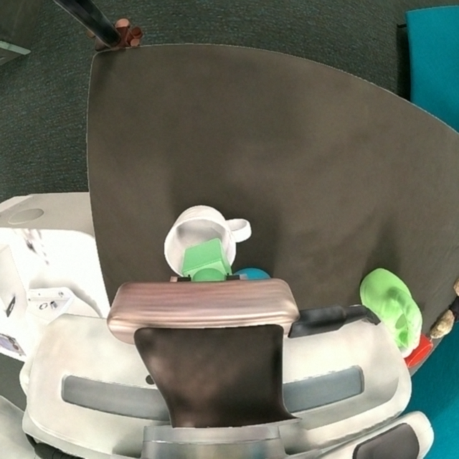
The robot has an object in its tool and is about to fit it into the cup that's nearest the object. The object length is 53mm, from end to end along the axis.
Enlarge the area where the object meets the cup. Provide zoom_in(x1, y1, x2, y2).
zoom_in(100, 200, 260, 360)
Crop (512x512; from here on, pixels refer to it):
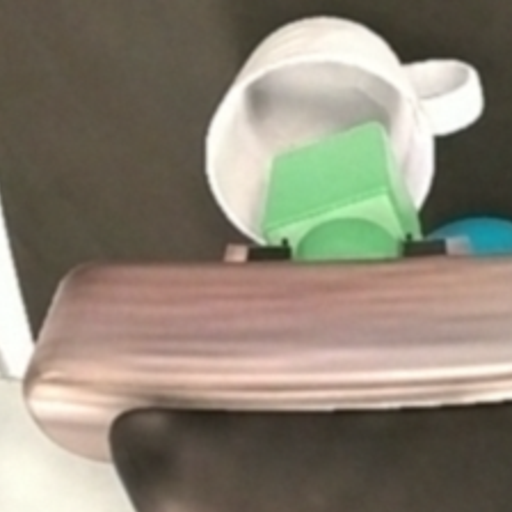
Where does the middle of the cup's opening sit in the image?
[321, 164]
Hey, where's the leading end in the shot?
[345, 185]
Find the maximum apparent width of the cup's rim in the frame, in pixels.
215 px
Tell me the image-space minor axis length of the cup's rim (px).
193 px
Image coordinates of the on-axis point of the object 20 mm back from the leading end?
[346, 226]
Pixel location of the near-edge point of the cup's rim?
[321, 60]
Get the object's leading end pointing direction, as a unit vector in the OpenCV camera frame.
[-0.10, -0.40, 0.91]
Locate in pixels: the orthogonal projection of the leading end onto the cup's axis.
[320, 165]
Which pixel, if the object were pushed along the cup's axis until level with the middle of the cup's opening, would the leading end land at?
[345, 183]
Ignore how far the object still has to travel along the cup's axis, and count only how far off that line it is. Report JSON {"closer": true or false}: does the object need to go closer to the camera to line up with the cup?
{"closer": true}
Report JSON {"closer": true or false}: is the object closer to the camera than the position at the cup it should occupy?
{"closer": false}
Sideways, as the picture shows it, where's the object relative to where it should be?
Too far right
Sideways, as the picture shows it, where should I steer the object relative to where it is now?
Further left
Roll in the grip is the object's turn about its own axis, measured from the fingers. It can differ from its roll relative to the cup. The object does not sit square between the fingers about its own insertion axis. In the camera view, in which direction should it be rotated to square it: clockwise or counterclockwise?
Clockwise
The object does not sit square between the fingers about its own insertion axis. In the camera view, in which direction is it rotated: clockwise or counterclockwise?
Counterclockwise
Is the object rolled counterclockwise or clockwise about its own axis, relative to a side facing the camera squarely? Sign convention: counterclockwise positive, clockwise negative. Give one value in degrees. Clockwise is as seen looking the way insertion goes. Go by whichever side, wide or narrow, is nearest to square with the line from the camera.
19.5
